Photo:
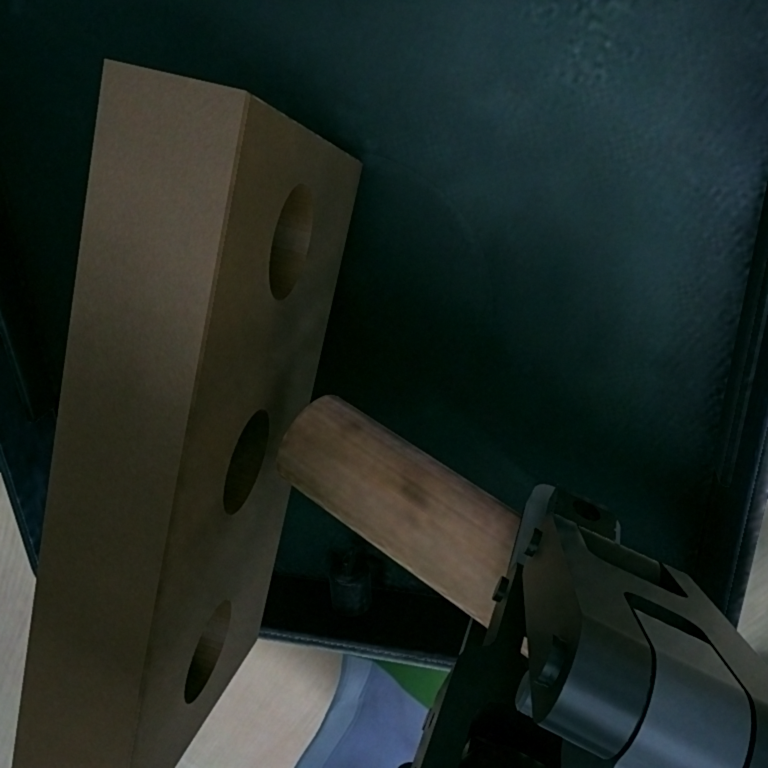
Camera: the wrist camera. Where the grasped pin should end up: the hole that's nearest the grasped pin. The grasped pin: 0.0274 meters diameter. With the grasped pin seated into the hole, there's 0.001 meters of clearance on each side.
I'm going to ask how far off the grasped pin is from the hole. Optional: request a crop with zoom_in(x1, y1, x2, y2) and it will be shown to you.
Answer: zoom_in(150, 240, 580, 670)
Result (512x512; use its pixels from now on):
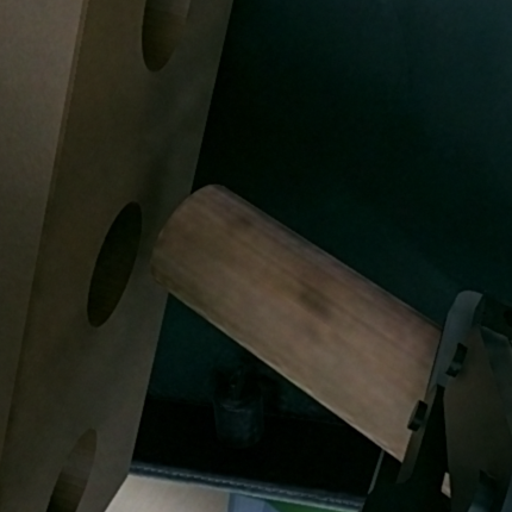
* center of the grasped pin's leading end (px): (187, 232)
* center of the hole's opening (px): (116, 264)
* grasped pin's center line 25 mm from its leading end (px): (271, 289)
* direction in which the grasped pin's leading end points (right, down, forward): [-0.79, -0.49, 0.36]
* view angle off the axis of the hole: 74 degrees
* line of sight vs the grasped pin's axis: 66 degrees
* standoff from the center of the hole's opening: 11.6 mm
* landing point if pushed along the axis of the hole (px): (141, 218)
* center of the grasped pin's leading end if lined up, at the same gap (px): (164, 278)
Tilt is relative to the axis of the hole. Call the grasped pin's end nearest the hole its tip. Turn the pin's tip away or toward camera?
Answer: toward
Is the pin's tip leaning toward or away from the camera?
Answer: It's leaning away from the camera.
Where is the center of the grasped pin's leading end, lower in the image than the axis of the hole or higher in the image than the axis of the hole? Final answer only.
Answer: higher
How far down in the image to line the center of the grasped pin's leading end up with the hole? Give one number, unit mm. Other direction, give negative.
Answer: 11.6
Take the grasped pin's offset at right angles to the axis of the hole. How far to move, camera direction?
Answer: 9.0 mm toward the camera.
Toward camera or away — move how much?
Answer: 9.0 mm toward the camera.
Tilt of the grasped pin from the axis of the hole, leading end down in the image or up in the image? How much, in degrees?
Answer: 17 degrees up
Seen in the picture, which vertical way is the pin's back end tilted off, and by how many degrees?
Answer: Down, 17°
